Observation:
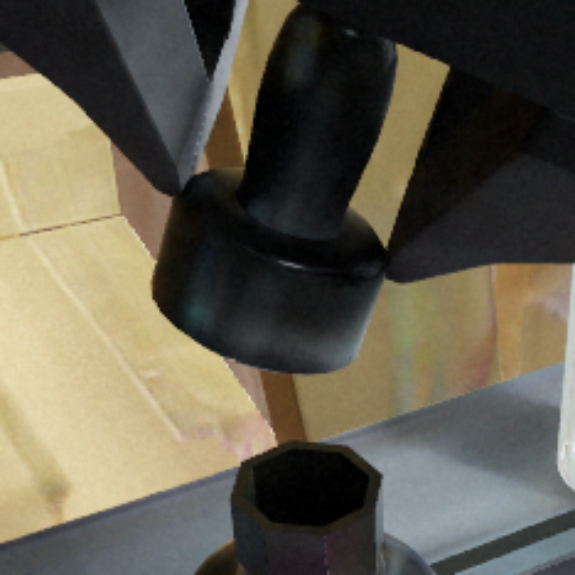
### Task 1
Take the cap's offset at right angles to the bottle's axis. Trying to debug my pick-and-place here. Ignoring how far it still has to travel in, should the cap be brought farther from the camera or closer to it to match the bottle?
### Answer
Closer

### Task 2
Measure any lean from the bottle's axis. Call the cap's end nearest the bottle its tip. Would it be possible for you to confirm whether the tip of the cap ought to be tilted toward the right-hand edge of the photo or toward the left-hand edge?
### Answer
It ought to be tilted toward the right-hand edge.

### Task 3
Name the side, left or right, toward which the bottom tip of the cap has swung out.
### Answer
left

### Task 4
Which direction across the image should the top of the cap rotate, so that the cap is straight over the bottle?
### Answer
Left

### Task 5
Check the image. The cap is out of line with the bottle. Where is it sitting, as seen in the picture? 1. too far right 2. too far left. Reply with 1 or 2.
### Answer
2

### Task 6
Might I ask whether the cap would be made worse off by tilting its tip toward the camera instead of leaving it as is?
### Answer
Yes
